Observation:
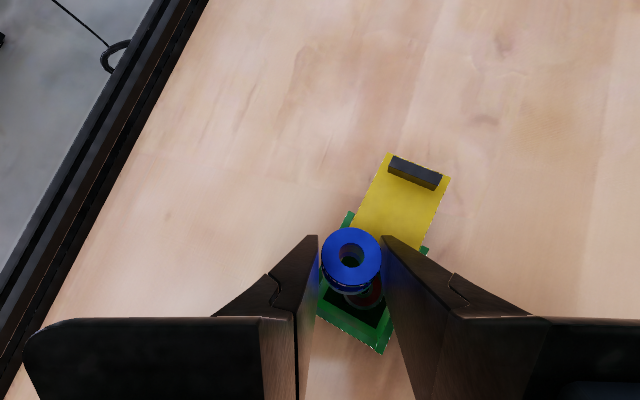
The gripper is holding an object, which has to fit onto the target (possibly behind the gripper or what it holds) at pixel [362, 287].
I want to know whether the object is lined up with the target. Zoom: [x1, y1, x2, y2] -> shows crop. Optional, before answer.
[290, 200, 420, 330]
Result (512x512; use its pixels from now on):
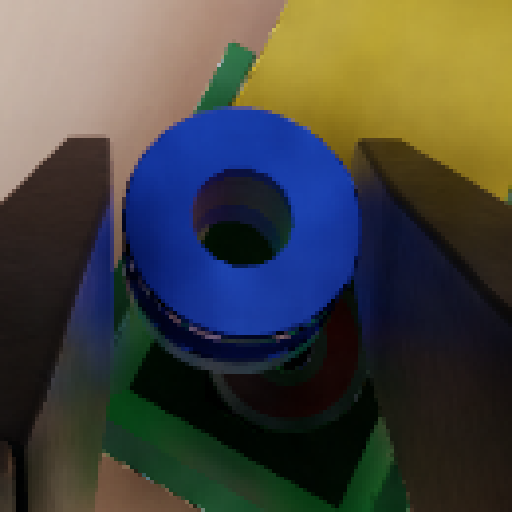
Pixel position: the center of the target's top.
(286,343)
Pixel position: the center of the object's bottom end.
(230,265)
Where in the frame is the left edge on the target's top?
(201,343)
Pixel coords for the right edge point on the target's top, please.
(373,343)
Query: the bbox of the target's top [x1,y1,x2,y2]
[201, 257, 373, 433]
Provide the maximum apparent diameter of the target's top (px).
180
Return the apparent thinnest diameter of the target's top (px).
169
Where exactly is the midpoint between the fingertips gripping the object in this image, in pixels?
(229,185)
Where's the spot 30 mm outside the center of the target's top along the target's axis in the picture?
(279,348)
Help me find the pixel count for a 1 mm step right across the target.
9.0
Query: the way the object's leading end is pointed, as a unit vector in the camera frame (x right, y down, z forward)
[0.02, 0.49, 0.87]
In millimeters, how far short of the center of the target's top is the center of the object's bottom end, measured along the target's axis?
Hard to tell when looking along the axis: roughly 20 to 35 mm. A look from the side would help.
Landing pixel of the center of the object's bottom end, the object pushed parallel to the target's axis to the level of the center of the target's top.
(245,276)
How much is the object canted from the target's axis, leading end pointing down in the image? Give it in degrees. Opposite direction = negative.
13.4
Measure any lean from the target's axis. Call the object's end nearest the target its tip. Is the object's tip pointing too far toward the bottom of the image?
Yes
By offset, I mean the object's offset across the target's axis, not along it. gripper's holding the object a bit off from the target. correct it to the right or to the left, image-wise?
to the right
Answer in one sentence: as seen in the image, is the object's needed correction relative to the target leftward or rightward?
Its needed correction is rightward.
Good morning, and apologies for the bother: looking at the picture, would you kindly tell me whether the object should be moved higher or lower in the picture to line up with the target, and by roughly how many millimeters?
Lower, by 7.4 mm
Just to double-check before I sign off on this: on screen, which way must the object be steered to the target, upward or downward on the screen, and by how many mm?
Downward, 7.4 mm
